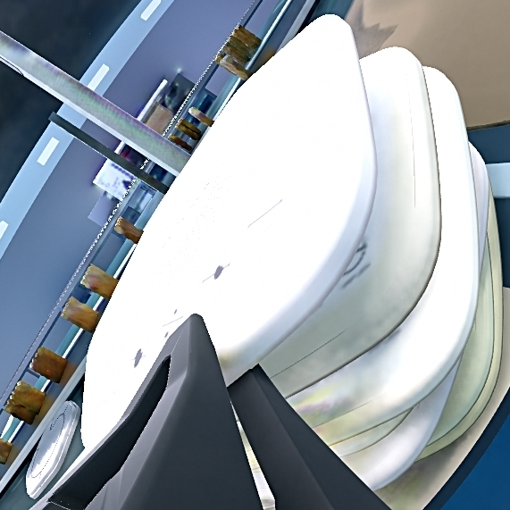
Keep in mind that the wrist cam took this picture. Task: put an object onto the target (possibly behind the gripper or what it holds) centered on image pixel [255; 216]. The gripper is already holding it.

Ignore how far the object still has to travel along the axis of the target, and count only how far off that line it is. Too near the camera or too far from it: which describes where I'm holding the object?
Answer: Too near the camera.
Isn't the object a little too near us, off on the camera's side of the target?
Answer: Yes
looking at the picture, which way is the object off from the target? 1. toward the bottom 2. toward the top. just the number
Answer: 1
